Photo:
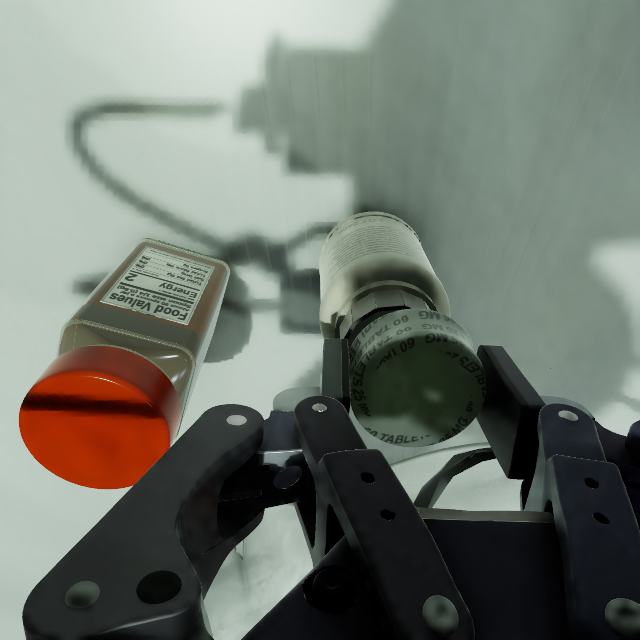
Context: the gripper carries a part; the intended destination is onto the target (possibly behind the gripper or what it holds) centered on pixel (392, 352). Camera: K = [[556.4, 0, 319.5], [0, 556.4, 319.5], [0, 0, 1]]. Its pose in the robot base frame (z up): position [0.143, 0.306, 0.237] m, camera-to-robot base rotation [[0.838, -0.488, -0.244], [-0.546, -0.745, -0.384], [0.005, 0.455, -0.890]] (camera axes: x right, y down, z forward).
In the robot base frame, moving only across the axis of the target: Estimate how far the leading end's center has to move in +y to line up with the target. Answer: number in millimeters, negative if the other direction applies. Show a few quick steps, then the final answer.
Move right ≈ -4.3 mm, along [0.96, -0.29, 0.00]
Move away from the camera ≈ -0.2 mm, along [-0.29, -0.96, 0.00]
y: -4.3 × -0.29 + -0.2 × -0.96 = 1.4 mm
Answer: 1.4
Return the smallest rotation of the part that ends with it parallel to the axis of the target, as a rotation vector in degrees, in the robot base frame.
[0, 1, 0]
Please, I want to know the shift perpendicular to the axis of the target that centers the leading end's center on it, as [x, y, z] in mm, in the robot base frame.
[-4.1, 1.4, 0.0]
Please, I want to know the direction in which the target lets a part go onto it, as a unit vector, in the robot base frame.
[0.00, 0.00, -1.00]
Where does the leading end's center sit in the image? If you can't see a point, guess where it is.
(410, 366)
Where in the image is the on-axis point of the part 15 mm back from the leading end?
(418, 395)
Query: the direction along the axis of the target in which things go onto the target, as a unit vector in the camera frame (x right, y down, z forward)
[-0.01, -0.46, 0.89]
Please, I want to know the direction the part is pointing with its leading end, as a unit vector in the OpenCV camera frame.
[0.00, -0.46, 0.89]
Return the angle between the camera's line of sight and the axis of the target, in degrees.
31°
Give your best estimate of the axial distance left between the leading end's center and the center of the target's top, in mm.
10.4 mm
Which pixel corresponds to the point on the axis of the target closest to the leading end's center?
(396, 369)
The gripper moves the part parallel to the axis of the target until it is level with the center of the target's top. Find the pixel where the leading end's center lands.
(405, 349)
